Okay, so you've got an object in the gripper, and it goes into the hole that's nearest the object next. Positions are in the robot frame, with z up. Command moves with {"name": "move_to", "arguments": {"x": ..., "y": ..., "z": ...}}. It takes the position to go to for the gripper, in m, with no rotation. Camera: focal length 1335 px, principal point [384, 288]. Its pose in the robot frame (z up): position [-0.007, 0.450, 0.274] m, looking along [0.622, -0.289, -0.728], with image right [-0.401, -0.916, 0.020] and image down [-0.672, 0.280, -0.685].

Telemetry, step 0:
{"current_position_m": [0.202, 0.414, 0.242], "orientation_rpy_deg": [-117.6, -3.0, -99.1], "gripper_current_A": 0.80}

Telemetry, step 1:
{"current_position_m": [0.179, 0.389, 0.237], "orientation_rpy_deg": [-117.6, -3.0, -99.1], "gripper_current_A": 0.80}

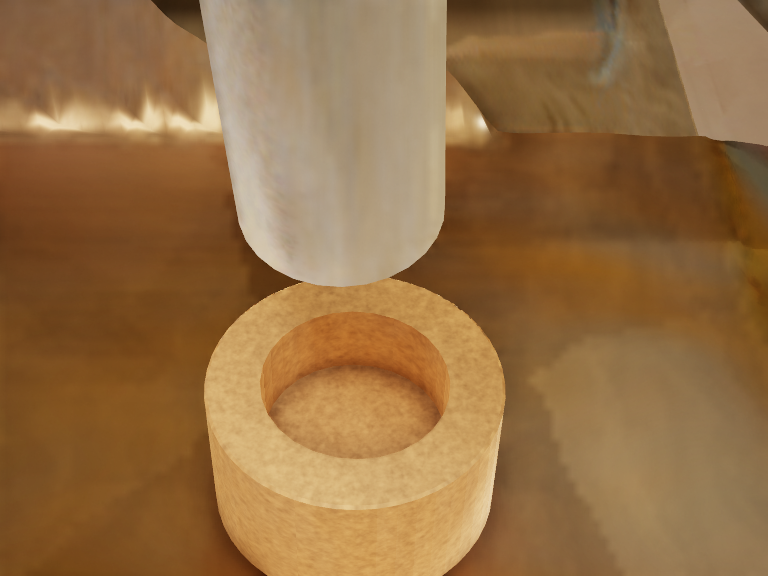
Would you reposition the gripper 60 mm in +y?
{"name": "move_to", "arguments": {"x": 0.179, "y": 0.449, "z": 0.237}}

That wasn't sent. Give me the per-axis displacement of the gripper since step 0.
[-0.023, -0.025, -0.005]
